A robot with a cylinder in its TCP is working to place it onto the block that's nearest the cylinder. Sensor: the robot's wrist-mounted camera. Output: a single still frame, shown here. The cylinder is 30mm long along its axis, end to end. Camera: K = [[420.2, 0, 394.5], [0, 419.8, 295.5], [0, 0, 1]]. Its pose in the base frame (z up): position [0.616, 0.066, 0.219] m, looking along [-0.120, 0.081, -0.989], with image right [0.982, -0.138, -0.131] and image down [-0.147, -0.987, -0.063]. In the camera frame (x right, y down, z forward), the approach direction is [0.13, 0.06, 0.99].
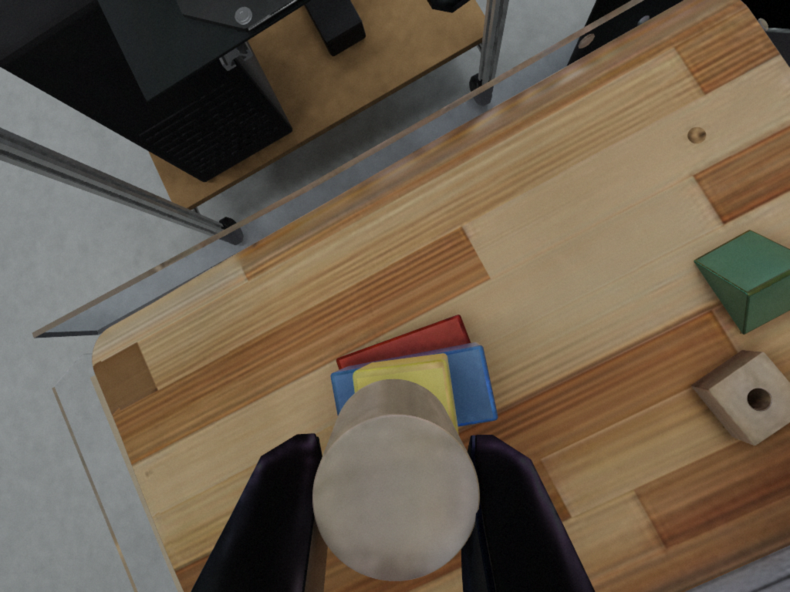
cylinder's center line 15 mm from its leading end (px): (394, 462)
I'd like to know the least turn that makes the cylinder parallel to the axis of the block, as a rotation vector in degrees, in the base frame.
[-5, -8, 0]
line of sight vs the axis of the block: 13.4°
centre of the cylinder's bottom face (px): (393, 437)
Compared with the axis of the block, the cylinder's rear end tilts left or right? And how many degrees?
right, 8.7°
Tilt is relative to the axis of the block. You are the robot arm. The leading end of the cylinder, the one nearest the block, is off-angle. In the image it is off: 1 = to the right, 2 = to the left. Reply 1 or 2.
2
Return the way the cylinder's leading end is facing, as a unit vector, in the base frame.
[-0.14, 0.09, -0.99]
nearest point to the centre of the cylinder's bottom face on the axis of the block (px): (391, 438)
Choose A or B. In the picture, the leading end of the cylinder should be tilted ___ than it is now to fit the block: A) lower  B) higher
A
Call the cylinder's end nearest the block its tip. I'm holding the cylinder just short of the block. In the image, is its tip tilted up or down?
Up
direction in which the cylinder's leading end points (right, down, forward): [-0.02, -0.01, 1.00]
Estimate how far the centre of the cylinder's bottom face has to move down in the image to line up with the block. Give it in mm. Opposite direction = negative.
0
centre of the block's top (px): (404, 412)
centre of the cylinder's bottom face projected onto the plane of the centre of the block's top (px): (406, 411)
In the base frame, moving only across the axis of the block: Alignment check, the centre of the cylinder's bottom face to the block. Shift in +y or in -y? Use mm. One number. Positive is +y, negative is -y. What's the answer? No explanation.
0
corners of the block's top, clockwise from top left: (350, 372), (446, 360), (460, 454), (362, 464)
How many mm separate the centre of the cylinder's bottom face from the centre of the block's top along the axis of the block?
Can't tell exactly from nearly end-on: roughly 21 to 36 mm. A look from the side would help.
